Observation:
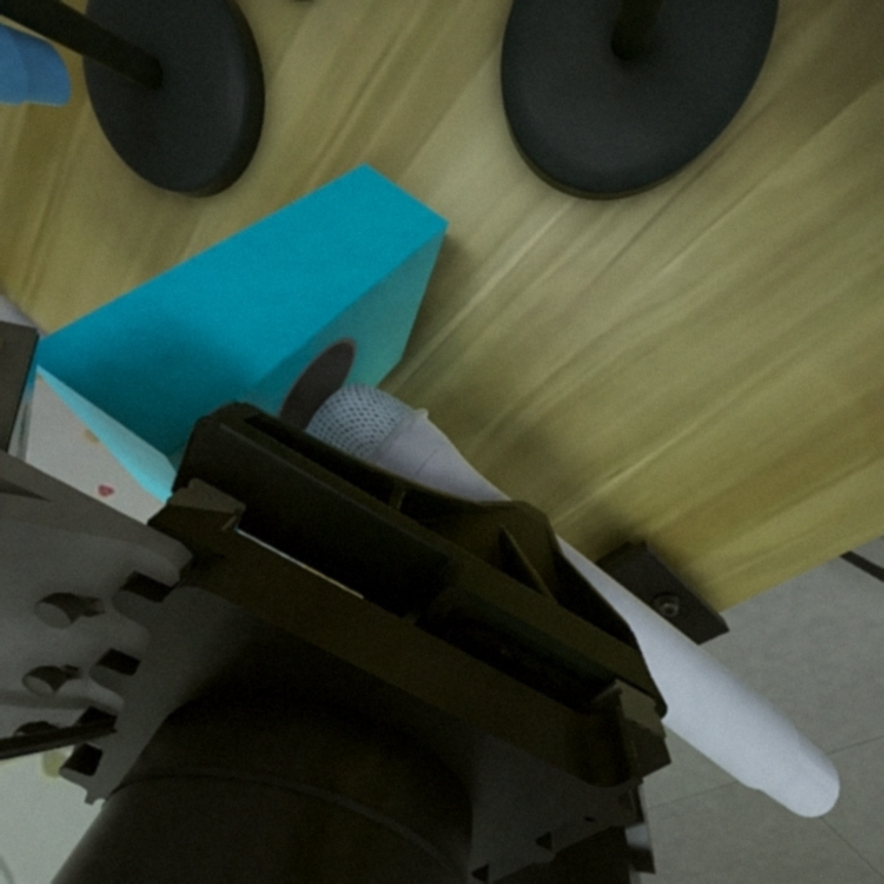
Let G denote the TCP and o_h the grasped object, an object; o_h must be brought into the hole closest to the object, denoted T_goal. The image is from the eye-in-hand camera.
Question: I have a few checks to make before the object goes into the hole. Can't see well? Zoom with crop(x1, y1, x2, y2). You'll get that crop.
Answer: crop(160, 280, 410, 530)
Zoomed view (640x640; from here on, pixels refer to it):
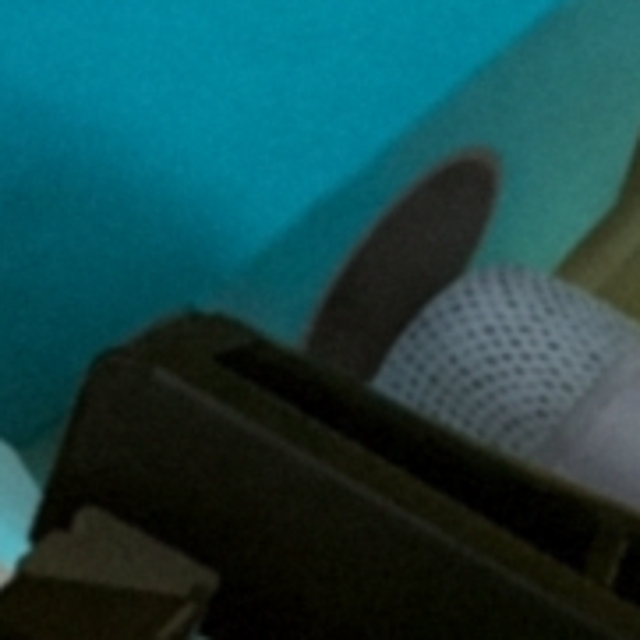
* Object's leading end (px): [430, 340]
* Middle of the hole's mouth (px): [403, 283]
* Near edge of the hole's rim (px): [359, 249]
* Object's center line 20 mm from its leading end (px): [525, 413]
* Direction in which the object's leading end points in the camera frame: [-0.80, -0.60, 0.08]
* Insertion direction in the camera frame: [-0.82, -0.58, 0.01]
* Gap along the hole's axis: 8.5 mm
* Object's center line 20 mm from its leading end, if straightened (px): [529, 410]
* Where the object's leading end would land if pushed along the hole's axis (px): [388, 310]

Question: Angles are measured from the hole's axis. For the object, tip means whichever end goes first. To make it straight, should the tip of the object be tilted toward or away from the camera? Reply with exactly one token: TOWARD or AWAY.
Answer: TOWARD

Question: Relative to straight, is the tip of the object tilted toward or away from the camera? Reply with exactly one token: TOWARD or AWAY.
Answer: AWAY
